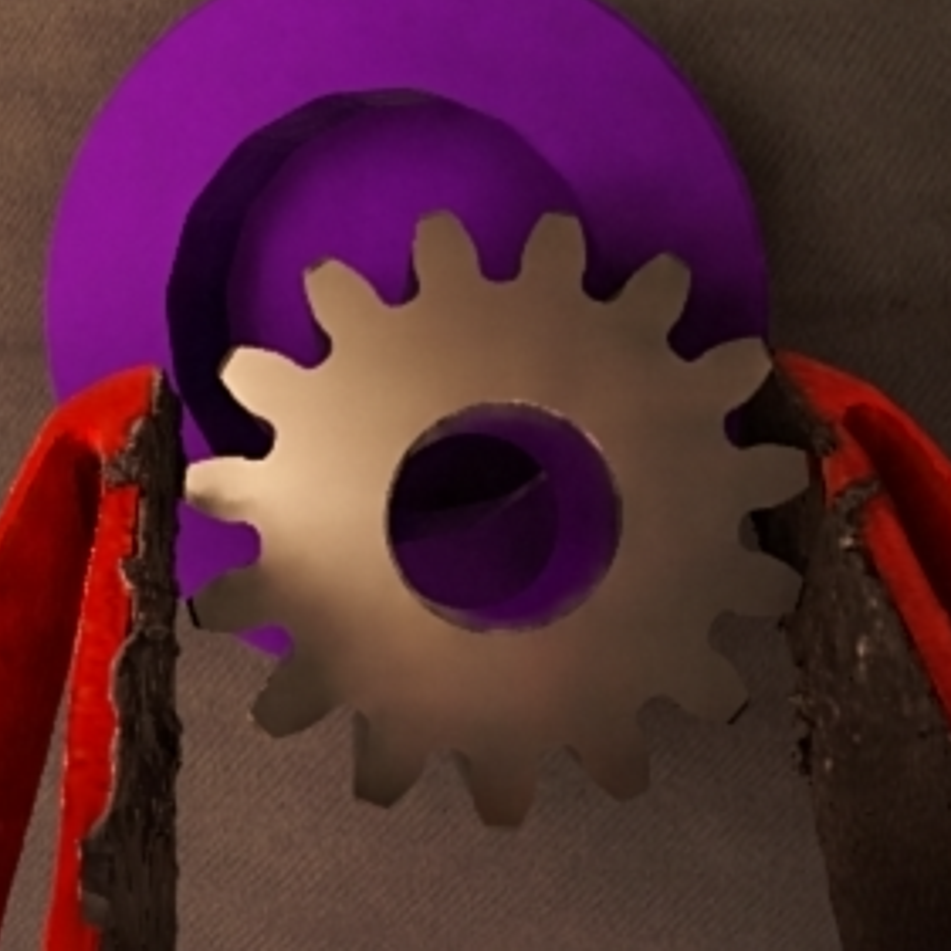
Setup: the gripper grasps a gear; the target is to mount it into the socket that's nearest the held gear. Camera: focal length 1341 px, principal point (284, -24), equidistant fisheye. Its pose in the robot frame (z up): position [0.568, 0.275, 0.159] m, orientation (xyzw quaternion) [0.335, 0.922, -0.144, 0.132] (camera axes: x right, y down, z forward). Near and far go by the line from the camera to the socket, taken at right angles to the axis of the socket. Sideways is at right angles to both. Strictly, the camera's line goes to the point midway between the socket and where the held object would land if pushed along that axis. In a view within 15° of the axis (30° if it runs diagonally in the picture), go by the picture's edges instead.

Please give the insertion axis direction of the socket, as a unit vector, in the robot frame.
[0.00, 0.00, -1.00]
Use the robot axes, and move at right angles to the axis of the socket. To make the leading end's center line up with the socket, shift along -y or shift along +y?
-y
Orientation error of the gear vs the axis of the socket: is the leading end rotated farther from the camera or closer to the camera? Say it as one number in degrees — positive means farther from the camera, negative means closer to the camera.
21.2
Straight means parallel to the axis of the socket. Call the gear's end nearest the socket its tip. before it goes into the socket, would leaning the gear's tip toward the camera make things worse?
no
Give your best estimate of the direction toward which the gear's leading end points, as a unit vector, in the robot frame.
[0.36, 0.00, -0.93]
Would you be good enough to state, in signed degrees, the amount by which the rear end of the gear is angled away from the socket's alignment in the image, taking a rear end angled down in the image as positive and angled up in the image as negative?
-3.0°
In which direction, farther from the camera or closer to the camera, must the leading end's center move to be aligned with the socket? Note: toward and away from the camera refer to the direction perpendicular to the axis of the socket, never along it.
farther
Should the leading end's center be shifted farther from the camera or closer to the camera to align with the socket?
farther
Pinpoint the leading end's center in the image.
(469, 521)
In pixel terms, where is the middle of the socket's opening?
(378, 317)
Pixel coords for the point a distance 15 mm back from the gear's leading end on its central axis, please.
(488, 519)
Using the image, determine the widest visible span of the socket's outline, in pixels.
456
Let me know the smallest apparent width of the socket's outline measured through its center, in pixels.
440
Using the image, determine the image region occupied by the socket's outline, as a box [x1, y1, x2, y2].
[166, 88, 608, 541]
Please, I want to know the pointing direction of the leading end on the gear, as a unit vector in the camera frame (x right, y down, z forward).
[0.05, 0.40, 0.91]
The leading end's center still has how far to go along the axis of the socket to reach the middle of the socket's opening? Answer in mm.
10.5 mm
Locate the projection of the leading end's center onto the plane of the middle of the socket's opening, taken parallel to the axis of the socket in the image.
(494, 496)
